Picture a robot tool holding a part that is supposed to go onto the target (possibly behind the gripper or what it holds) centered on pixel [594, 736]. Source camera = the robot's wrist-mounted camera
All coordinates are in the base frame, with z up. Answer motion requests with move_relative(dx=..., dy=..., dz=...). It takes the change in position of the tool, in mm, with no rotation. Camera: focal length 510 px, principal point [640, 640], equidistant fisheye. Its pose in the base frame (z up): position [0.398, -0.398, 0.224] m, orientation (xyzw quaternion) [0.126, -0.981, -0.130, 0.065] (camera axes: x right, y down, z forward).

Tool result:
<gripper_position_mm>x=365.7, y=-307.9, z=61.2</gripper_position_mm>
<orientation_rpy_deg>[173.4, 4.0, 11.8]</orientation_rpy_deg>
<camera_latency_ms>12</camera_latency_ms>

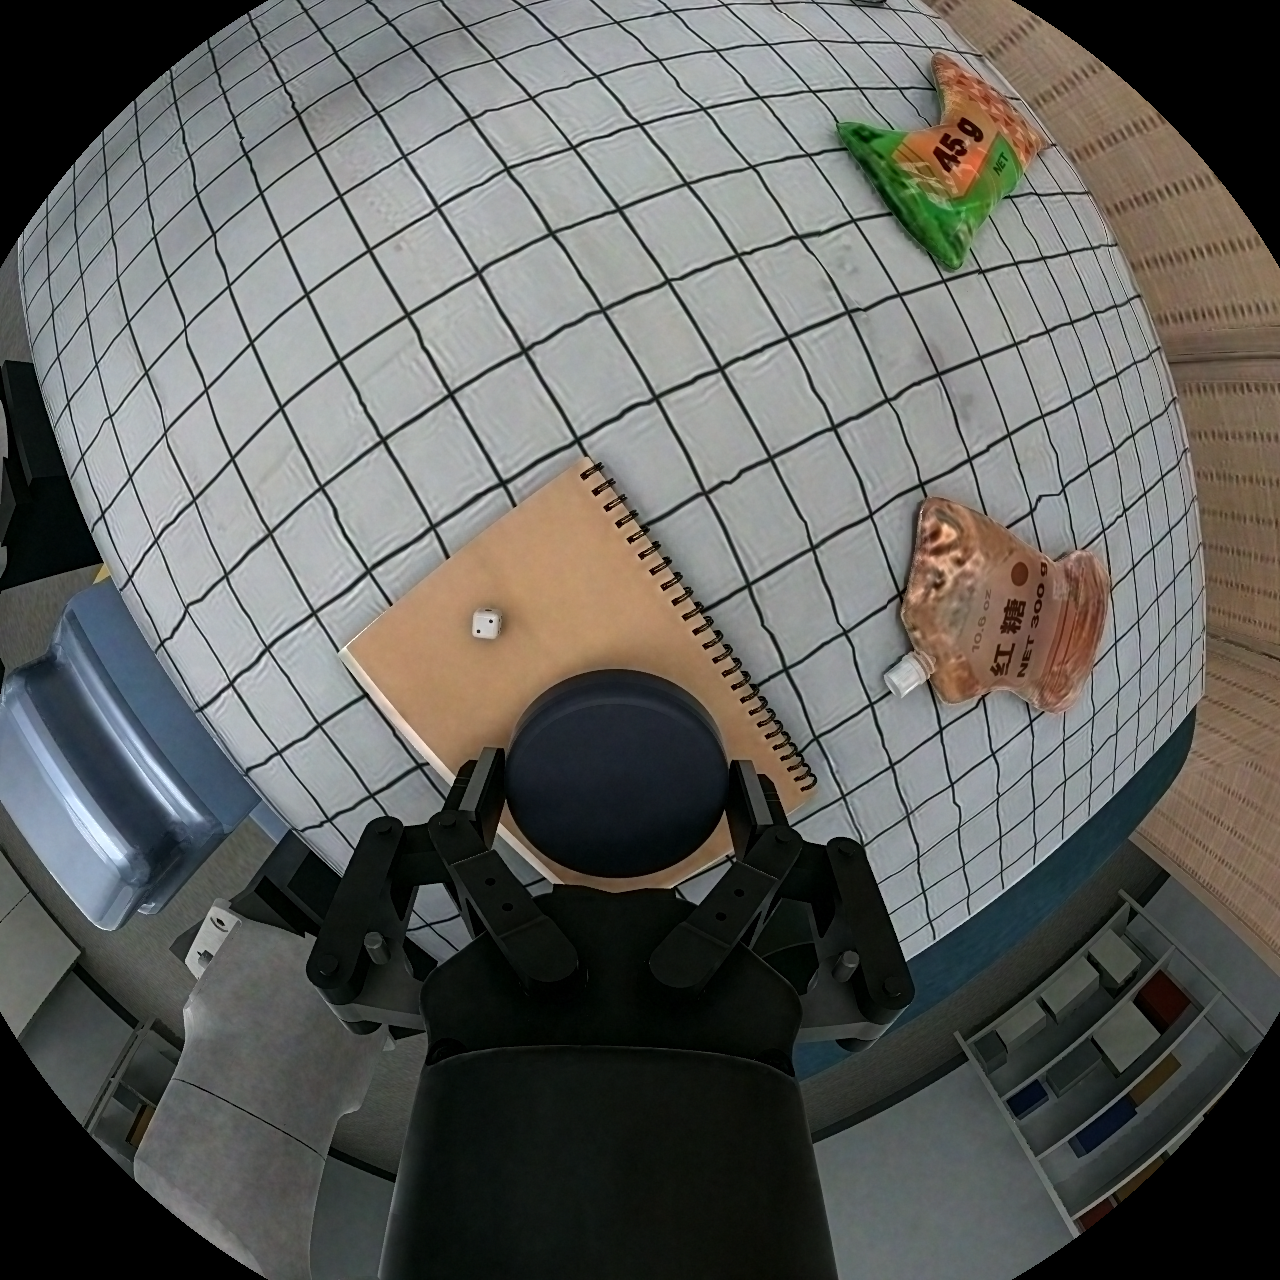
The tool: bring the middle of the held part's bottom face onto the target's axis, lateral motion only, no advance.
move_relative(dx=4.7, dy=12.8, dz=0.0)

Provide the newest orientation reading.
[173.4, 4.0, 11.8]
